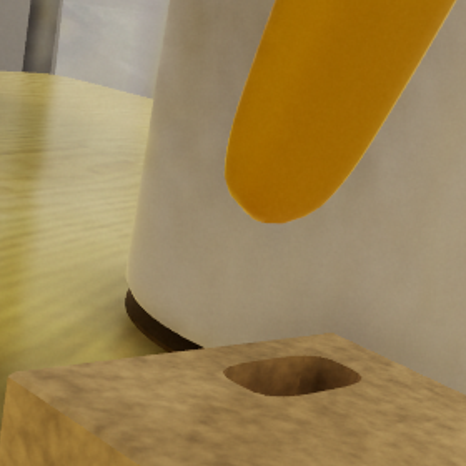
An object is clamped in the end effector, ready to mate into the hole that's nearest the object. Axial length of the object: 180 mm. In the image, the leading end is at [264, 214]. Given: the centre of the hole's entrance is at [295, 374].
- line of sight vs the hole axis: 70.9°
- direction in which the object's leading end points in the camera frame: [-0.45, 0.78, 0.43]
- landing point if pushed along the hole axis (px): [228, 390]
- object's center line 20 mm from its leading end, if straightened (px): [298, 44]
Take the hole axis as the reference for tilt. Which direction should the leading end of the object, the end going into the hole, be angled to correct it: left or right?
right
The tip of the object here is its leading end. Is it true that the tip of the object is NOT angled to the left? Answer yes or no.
no
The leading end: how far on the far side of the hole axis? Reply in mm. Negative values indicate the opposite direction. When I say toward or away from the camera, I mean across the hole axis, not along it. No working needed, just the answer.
-11.3
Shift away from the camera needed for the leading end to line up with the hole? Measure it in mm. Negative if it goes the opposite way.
+11.3
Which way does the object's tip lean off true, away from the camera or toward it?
Away
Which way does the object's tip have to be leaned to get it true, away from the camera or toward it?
Toward
